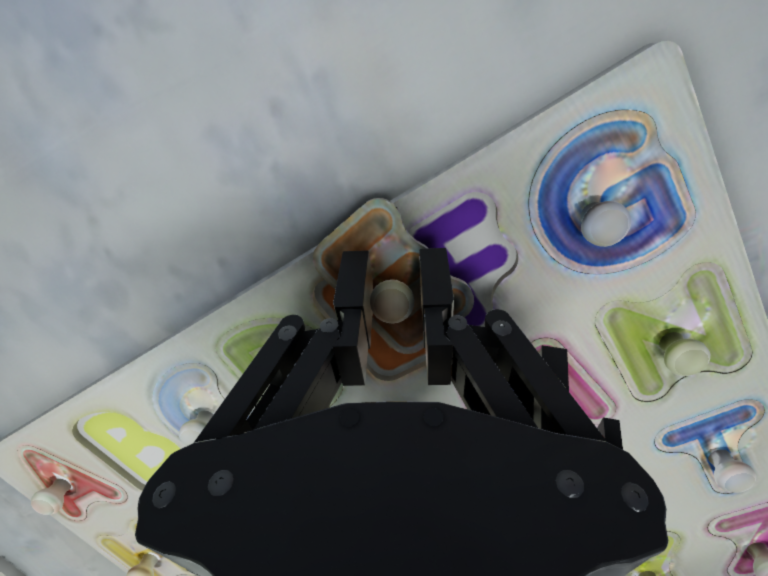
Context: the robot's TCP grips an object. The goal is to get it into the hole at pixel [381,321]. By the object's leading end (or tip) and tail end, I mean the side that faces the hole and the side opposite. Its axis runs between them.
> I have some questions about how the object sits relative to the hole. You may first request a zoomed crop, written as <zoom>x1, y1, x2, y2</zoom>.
<zoom>160, 70, 580, 490</zoom>
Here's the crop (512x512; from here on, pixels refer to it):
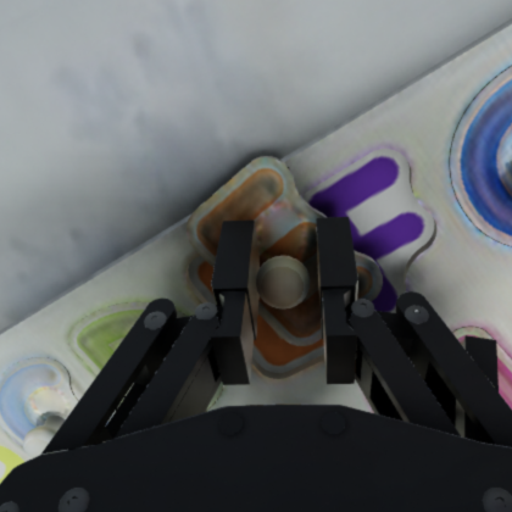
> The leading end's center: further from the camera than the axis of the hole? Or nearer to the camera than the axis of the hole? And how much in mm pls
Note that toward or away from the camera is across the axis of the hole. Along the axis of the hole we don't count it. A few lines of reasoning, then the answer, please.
Leading end at (285, 253), hole at (270, 306)
Gap along the axis ≈ 7.2 mm
Pushed straight in, it lands at (286, 241)
Its miss has a component of 66.3 px nearer to the camera
Scale that way ≈ 3.3 px/mm
Offset = 66.3 / 3.3 = 20.1 mm
Answer: 20.1 mm nearer
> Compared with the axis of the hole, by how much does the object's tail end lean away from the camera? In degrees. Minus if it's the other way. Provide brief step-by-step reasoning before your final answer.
If it were straight, the object would be seen about 24° from end-on
It's seen about 17° from end-on
Its tail end leans 24 - 17 = 7° nearer to the camera, so its leading end points further from the camera
Answer: -7
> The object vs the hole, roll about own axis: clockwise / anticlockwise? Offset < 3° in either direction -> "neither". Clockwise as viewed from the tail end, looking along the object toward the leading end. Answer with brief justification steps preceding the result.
Across its leading end, its midline runs from (221, 185) to (345, 316)
Matched to the hole, that would run from (231, 177) to (334, 323)
So it's rolled about 8° anticlockwise
Answer: Anticlockwise
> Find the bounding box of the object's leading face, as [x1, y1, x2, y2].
[178, 141, 391, 351]
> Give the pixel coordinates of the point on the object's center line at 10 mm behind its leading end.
(283, 265)
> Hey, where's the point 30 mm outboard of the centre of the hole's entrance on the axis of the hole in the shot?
(260, 372)
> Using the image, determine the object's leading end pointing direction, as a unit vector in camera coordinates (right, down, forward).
[0.06, -0.32, 0.95]
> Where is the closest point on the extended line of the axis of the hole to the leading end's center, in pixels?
(268, 320)
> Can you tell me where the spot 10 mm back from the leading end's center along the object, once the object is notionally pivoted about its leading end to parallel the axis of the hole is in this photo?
(283, 270)
